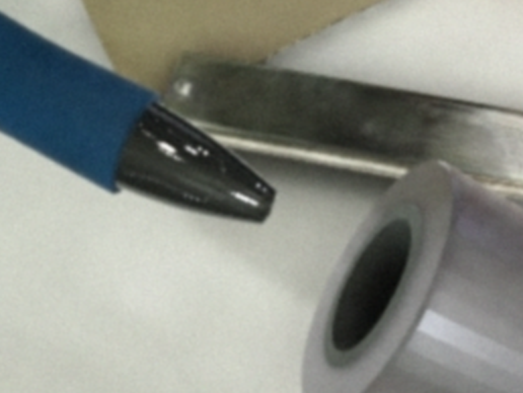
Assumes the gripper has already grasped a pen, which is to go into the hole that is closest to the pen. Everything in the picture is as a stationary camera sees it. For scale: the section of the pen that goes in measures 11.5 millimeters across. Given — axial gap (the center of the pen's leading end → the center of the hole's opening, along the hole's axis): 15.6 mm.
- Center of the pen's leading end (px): [271, 208]
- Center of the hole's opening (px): [369, 283]
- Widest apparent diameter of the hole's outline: 148 px
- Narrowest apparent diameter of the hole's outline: 49 px
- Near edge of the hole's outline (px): [393, 297]
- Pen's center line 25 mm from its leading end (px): [62, 105]
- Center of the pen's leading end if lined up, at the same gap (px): [252, 221]
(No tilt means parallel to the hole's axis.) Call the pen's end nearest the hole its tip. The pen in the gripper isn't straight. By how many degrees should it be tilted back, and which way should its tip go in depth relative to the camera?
13°, tip away from the camera
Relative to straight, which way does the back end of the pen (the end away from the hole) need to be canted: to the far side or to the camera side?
Camera side
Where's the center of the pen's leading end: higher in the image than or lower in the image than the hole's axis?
Higher
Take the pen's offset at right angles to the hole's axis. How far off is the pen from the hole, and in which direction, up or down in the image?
2 mm up
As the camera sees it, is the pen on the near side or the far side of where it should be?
the near side
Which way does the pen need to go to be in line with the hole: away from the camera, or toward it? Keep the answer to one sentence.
It needs to go away from the camera.
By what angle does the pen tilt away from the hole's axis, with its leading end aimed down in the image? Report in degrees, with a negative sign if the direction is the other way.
-4
